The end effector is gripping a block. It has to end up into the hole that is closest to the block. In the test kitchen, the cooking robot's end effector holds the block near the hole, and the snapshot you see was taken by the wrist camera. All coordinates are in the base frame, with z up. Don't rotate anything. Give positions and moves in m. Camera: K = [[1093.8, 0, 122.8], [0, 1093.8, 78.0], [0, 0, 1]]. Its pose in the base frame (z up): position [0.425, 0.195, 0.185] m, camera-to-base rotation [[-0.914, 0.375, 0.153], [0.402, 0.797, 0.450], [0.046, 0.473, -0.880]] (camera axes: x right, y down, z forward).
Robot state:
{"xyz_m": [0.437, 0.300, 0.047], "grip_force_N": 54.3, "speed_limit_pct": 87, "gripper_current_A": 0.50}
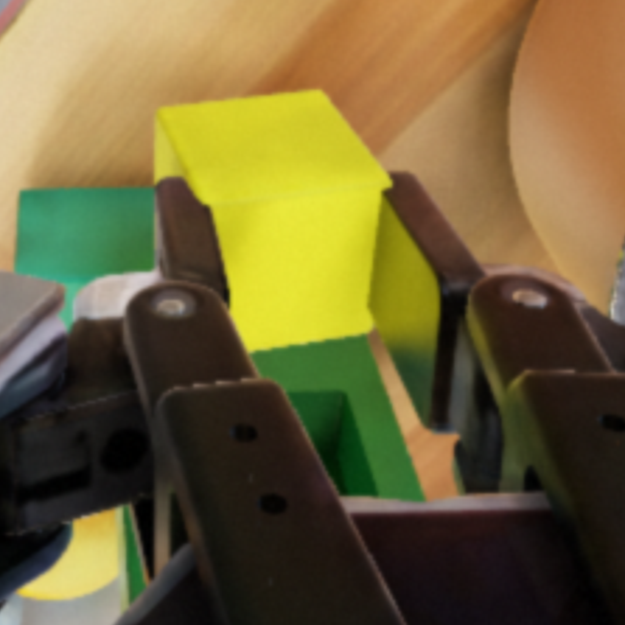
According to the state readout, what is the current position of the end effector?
[0.437, 0.300, 0.047]
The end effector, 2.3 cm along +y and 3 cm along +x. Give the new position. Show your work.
Now at [0.437, 0.300, 0.047]
Move by [0.030, 0.023, 0.000]
x: 0.437 + 0.030 = 0.467
y: 0.300 + 0.023 = 0.323
z: 0.047 + 0.000 = 0.047
Answer: [0.467, 0.323, 0.047]
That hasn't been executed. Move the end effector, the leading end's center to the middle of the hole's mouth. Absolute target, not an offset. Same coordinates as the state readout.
[0.447, 0.342, 0.043]
